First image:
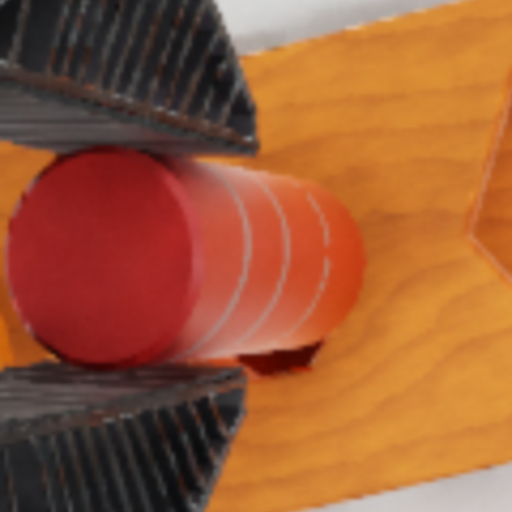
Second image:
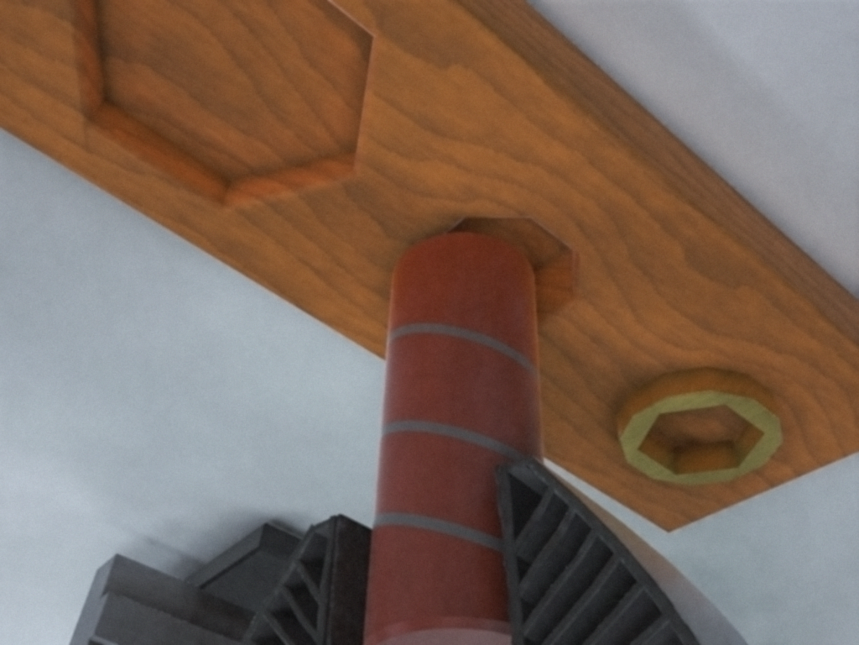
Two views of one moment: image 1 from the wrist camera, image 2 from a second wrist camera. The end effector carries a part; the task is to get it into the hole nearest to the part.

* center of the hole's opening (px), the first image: (252, 287)
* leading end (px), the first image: (286, 262)
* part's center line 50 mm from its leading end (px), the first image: (148, 259)
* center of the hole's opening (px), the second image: (499, 277)
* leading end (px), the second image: (463, 278)
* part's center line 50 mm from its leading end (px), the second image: (459, 555)
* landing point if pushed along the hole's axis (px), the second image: (464, 265)
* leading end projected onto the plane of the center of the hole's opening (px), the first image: (291, 262)

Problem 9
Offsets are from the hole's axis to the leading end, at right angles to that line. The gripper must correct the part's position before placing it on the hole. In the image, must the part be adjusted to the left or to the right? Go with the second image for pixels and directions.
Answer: To the right

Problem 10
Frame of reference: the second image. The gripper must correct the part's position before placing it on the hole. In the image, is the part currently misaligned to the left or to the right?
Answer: To the left

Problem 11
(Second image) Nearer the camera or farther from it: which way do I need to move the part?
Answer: Farther from it.

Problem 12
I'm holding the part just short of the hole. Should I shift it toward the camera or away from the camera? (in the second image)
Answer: I should shift it away from the camera.

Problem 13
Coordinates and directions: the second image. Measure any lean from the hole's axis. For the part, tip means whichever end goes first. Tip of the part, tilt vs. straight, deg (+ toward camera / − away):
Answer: 4°

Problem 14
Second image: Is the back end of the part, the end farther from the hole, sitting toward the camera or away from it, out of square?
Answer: Away from it

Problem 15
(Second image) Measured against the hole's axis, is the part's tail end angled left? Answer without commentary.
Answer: no

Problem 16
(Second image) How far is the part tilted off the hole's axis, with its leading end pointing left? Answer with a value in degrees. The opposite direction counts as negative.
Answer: 3

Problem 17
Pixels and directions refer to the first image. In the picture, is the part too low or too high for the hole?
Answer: It's too high in the picture.

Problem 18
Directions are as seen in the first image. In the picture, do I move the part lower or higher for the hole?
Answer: Move it lower in the picture.
